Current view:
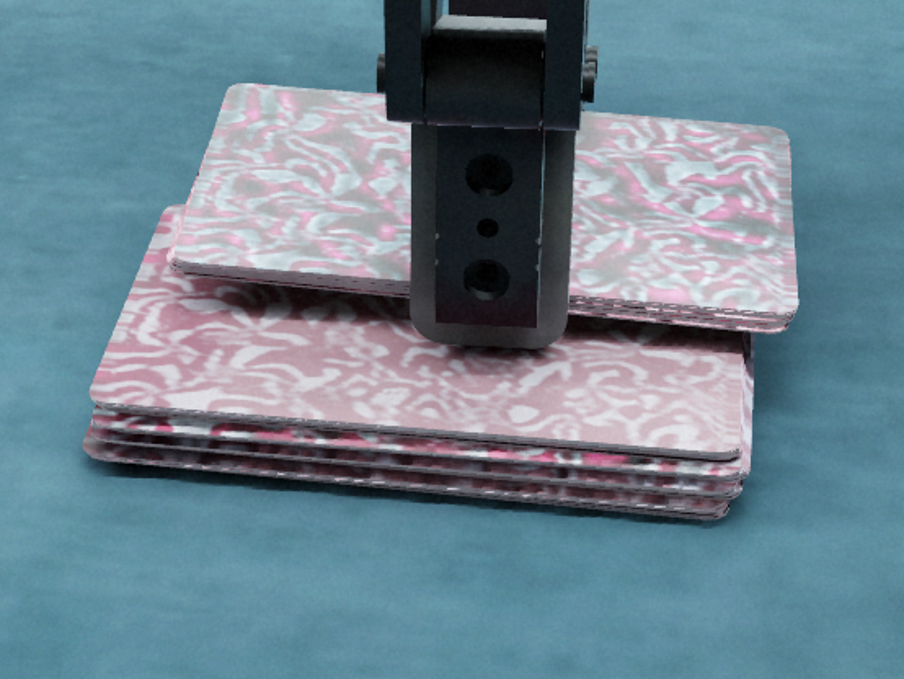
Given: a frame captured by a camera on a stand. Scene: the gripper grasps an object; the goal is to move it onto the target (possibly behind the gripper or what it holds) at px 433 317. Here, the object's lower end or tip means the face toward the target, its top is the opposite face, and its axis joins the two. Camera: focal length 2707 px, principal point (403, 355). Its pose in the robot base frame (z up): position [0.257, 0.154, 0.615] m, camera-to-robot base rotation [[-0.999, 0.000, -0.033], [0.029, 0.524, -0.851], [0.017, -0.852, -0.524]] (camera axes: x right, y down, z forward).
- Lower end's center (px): (490, 206)
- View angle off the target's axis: 59.2 deg
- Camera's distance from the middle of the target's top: 39.1 cm
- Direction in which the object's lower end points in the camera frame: [-0.05, 0.85, 0.53]
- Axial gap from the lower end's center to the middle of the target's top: 5.2 mm
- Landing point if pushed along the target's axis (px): (489, 236)

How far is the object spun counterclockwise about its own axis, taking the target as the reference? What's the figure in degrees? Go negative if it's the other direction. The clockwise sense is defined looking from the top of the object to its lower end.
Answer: 0.6

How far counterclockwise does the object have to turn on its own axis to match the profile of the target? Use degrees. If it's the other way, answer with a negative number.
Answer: -0.6

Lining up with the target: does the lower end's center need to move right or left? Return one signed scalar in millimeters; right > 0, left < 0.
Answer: -7.9

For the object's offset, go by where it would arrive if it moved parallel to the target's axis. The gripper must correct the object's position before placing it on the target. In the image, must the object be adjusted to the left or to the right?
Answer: To the left

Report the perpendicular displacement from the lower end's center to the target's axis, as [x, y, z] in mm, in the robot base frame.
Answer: [9.5, 24.1, 0.0]

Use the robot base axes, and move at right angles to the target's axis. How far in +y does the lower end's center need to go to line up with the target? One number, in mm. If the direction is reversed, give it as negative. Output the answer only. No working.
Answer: 24.1

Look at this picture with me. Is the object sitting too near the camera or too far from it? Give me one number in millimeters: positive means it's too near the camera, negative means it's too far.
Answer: -24.6 mm

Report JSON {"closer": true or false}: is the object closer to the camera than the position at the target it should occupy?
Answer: {"closer": false}

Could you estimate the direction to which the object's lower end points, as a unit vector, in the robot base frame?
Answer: [0.03, -0.01, -1.00]

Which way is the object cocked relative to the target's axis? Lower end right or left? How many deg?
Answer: Left, 1.7 deg

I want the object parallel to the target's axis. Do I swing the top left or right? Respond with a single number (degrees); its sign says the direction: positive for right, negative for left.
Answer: -1.7

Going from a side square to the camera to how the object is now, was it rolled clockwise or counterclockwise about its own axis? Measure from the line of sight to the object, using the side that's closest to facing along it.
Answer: Clockwise

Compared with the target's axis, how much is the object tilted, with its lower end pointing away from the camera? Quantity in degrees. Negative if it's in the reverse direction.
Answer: 0.5

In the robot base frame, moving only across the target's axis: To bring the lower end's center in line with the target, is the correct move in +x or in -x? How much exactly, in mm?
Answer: +x, 9.5 mm
